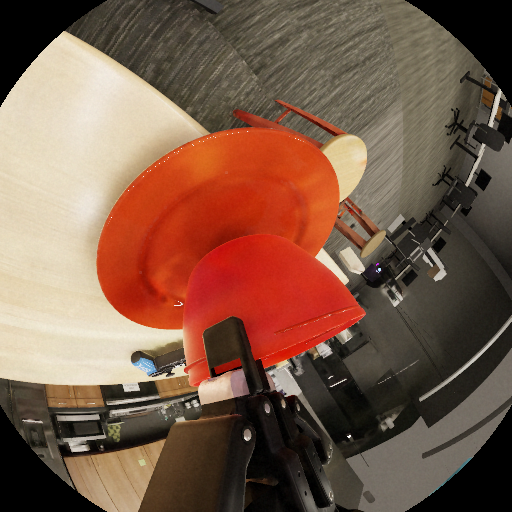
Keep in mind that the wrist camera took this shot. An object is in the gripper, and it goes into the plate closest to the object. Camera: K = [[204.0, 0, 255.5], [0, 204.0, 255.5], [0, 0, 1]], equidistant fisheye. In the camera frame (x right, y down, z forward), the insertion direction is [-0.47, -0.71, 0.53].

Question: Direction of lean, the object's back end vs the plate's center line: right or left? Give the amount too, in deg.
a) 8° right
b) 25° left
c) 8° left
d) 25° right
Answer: c
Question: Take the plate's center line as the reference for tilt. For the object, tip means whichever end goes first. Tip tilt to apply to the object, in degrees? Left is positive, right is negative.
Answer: +8°
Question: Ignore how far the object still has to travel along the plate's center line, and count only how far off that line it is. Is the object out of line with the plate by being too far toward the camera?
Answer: Yes
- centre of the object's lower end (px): (246, 270)
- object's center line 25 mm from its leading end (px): (255, 294)
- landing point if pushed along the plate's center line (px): (238, 257)
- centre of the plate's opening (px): (237, 266)
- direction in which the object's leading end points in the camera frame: [-0.34, -0.77, 0.53]
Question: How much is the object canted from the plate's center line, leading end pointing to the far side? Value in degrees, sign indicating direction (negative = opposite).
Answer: 0
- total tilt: 8°
